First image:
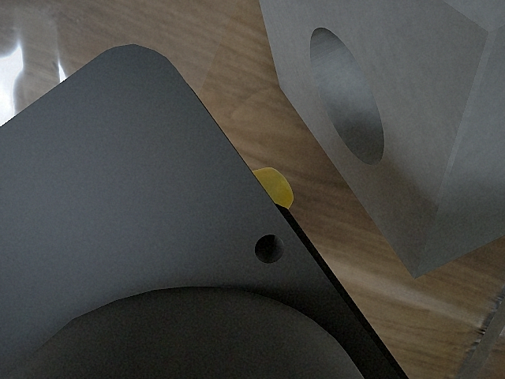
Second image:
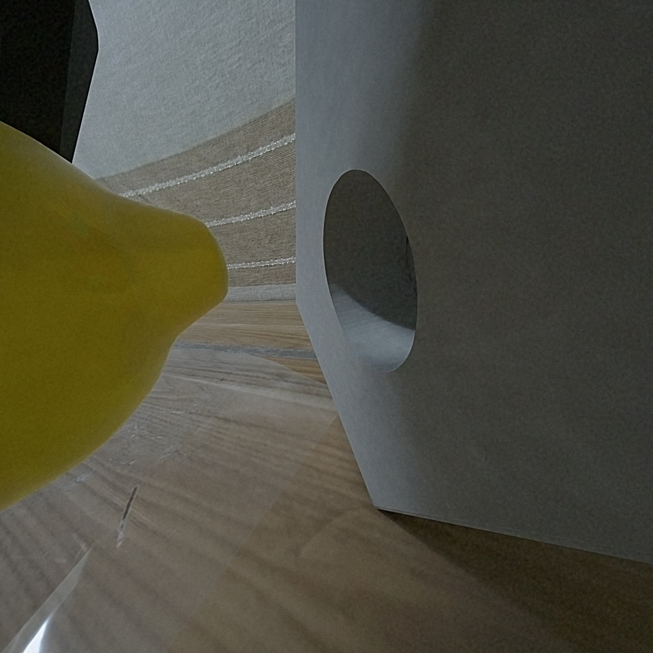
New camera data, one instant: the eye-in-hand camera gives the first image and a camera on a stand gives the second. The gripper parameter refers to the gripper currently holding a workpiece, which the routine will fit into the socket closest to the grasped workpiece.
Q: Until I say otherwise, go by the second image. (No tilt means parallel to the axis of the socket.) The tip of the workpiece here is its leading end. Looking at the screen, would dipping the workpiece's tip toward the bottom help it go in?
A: Yes
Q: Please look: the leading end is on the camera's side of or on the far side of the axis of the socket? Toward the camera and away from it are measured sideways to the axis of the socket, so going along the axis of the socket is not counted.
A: Camera's side
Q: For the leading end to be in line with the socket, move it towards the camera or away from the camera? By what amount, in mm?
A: Away, 17.6 mm
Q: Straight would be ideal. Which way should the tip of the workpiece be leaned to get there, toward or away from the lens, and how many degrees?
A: Toward the lens, 10°
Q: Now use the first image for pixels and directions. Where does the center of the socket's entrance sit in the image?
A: (343,100)
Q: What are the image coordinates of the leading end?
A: (286,180)
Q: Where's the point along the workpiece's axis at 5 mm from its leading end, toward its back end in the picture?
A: (275,187)
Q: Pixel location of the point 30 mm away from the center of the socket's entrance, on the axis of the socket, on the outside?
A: (276,132)
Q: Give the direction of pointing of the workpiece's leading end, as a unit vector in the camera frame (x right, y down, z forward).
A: [0.81, -0.58, -0.06]
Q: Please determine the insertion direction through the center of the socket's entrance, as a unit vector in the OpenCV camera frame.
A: [0.90, -0.44, 0.01]
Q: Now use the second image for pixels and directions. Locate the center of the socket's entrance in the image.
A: (356,280)
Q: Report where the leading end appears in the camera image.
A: (224,258)
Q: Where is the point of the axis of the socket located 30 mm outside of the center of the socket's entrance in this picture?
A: (259,301)
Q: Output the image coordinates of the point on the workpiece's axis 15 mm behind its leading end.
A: (137,276)
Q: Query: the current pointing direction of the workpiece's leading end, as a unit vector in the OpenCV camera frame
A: [0.85, -0.32, 0.42]
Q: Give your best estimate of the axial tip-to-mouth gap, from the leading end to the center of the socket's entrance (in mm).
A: 35.6 mm
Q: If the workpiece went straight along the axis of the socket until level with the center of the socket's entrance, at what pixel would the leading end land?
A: (379,232)
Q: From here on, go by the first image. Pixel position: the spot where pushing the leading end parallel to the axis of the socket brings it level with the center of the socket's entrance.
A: (370,139)
